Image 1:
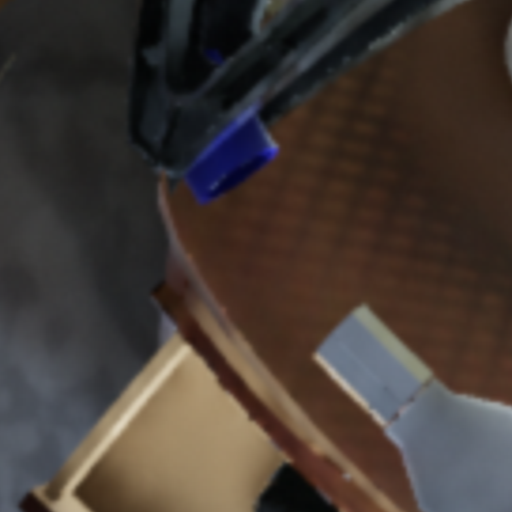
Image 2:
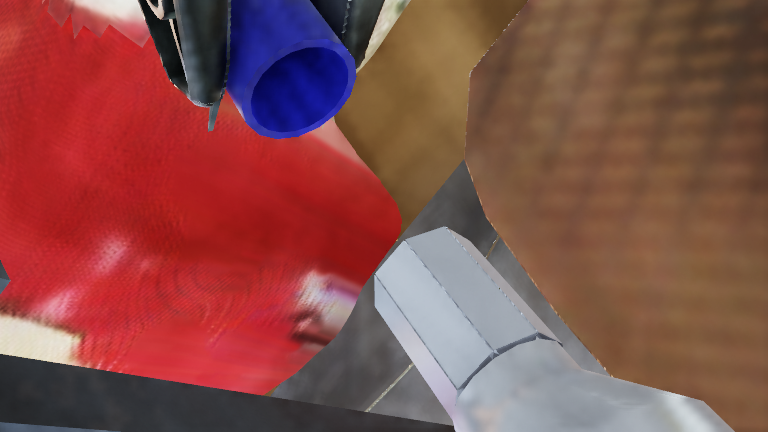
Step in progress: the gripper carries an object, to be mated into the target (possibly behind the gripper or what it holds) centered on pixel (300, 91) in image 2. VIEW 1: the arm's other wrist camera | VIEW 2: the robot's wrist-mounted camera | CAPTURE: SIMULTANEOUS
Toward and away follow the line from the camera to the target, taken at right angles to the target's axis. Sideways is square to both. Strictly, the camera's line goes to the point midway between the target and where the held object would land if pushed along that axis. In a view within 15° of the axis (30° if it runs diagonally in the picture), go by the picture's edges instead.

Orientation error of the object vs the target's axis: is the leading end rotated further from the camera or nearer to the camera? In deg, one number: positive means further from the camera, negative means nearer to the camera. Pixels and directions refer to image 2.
14

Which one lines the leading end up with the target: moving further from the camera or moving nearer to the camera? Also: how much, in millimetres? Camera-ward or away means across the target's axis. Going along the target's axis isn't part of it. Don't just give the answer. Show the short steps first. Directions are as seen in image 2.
Image 2: leading end at (422, 273), target at (300, 91)
Image 1: leading end at (338, 330), target at (237, 175)
Let g be the gap along the axis, d the offset away from image 2's camera, and s the offset to the right in image 2
s ≈ 0.0 mm
In image 2 it looks 25.8 mm out along the axis: 0.75 g + 0.66 d = 25.8
In image 1 it looks 33.9 mm out along the axis: 0.99 g + 0.14 d + 0.08 s = 33.9
Solving: g = 34.2 mm, d = 0.2 mm
=> 0.2 mm nearer
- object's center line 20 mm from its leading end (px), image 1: (415, 406)
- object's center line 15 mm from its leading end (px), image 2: (492, 360)
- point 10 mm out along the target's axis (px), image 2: (331, 137)
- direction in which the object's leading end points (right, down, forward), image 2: [-0.45, -0.56, 0.69]
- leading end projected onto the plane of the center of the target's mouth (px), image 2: (300, 92)
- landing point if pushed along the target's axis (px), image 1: (237, 176)
